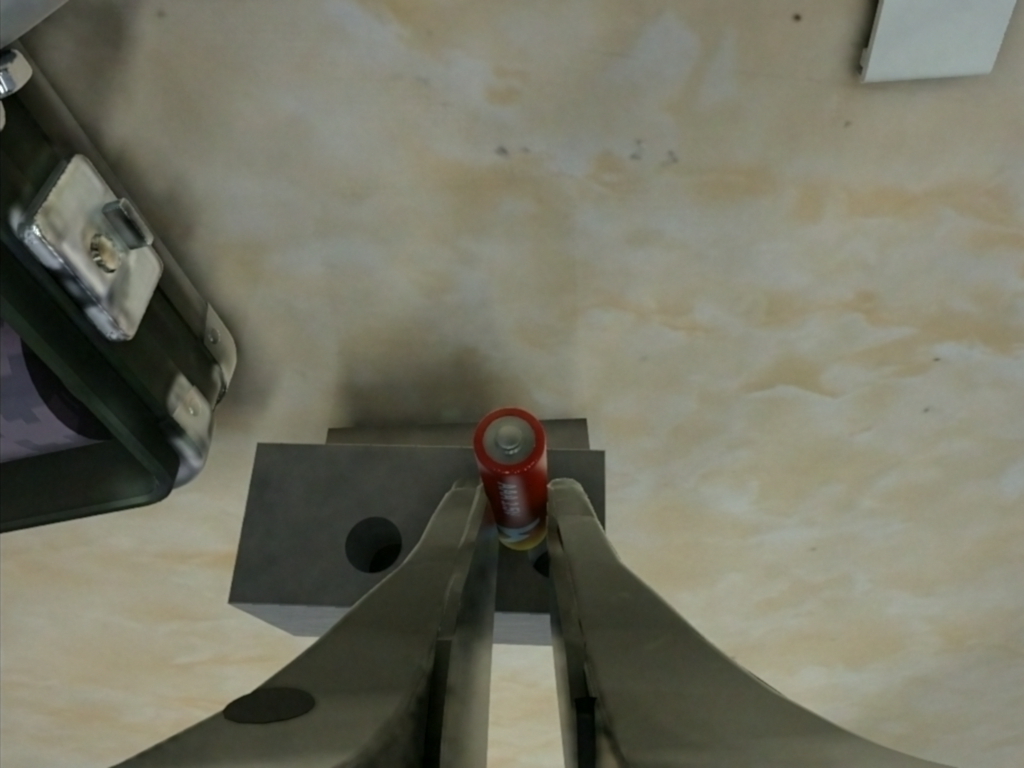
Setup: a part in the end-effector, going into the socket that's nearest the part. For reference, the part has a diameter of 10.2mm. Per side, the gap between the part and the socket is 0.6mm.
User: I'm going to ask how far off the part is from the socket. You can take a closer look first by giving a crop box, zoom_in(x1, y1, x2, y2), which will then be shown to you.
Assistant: zoom_in(410, 410, 630, 630)
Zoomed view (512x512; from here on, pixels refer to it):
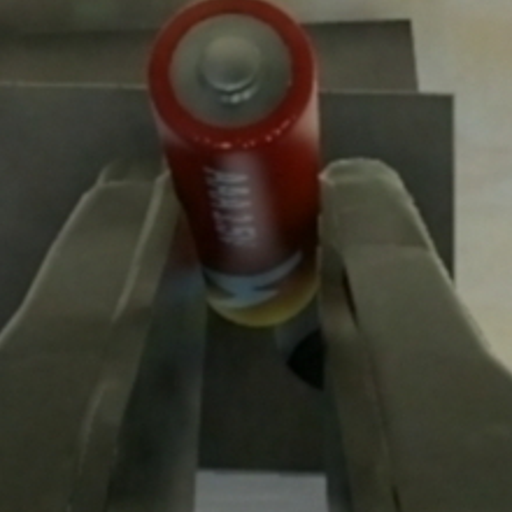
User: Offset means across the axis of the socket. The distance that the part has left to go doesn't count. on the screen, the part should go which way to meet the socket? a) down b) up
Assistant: a
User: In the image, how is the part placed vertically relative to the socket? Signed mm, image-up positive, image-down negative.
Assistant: +3 mm
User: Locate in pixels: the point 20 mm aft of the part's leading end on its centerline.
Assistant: [248, 188]
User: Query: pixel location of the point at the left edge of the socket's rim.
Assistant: [274, 327]
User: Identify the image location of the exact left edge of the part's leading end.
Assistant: [195, 266]
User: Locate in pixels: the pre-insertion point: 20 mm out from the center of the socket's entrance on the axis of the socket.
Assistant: [341, 262]
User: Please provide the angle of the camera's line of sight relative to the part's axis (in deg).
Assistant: 16
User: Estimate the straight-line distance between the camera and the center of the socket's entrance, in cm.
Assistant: 16.4 cm
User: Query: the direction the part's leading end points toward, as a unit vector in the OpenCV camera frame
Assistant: [0.05, 0.43, 0.90]
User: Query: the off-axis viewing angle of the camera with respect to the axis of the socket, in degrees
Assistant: 13
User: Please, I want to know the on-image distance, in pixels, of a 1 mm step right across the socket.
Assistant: 11.9
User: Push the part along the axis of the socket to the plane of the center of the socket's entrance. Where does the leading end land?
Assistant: [264, 296]
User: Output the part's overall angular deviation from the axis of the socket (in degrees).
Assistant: 0
